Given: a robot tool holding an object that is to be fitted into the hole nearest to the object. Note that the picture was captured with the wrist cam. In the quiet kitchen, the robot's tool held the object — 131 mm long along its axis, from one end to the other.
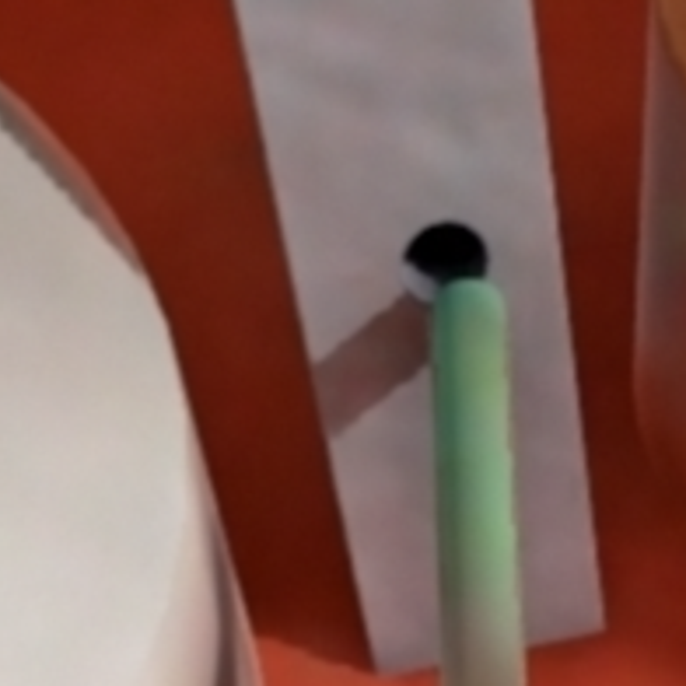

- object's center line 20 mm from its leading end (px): (475, 493)
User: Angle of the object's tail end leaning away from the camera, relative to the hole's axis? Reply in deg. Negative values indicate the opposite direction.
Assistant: +10
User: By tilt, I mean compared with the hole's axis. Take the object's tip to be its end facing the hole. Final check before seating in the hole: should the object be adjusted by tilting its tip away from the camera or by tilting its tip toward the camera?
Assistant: It should be adjusted by tilting its tip 10° away from the camera.
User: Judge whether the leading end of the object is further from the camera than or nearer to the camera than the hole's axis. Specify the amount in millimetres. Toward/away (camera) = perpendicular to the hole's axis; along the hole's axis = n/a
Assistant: 3.3 mm further
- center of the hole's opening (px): (445, 263)
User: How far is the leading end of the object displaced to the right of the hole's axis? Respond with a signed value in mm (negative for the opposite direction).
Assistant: +1.0
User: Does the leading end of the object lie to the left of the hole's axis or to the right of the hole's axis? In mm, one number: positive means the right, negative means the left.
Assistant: +1.0
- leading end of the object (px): (467, 307)
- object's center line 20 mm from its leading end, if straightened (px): (501, 453)
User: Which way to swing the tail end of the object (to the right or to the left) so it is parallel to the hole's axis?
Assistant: right
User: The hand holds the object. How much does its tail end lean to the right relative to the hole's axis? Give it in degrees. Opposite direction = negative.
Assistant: -8
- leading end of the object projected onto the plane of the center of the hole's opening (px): (464, 293)
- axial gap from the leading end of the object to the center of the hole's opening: 2.0 mm
